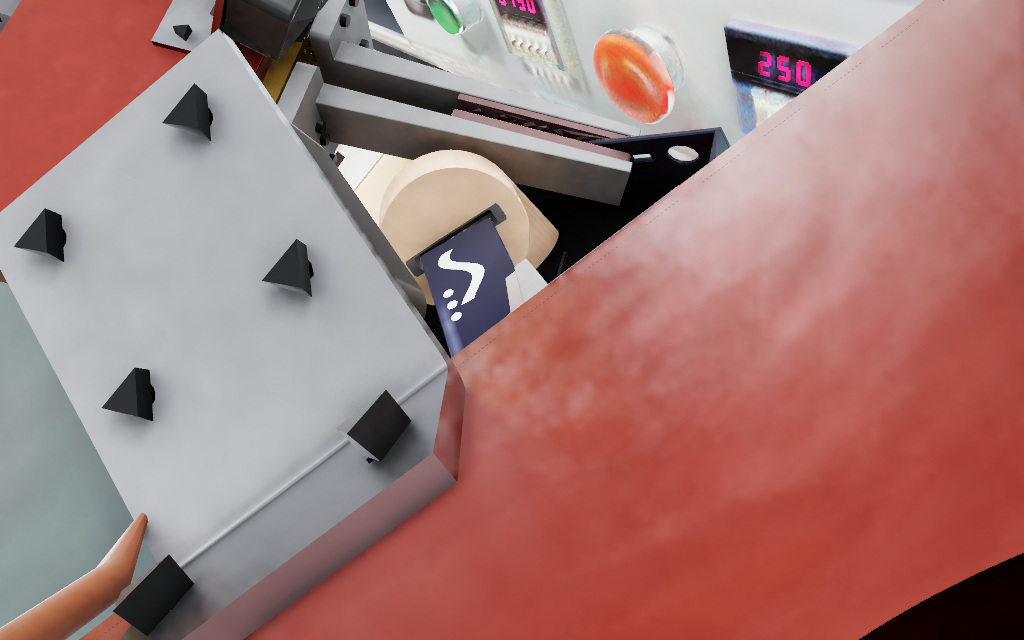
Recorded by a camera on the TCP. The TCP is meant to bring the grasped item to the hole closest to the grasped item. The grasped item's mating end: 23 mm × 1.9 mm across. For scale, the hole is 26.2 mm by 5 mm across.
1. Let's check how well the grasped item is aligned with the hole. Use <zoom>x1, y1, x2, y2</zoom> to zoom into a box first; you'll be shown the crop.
<zoom>330, 170, 550, 390</zoom>
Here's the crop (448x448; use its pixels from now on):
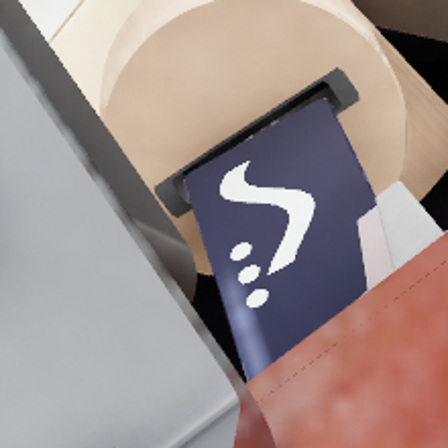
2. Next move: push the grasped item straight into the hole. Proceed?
Not yet. Swing the grasped item's tail end 5 degrees left and 12 degrees toward the camera, pivoting on its leading end. Turn it 4 degrees counterclockwise, as seen from its tail end. Move the grasped item 2.0 mm away from the camera. Then push it straight in.
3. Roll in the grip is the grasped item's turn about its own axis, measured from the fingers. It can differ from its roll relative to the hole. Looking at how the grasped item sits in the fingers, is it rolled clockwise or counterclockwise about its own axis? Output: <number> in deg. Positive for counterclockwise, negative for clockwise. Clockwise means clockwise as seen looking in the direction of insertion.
-7
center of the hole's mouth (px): [256, 143]
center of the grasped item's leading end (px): [256, 139]
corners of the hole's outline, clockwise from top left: [169, 180], [324, 78], [343, 106], [189, 206]
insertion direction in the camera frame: [-0.15, -0.45, 0.88]
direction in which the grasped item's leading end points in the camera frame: [-0.27, -0.60, 0.76]
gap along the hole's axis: 3.7 mm
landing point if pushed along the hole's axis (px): [253, 130]
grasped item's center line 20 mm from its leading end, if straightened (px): [268, 195]
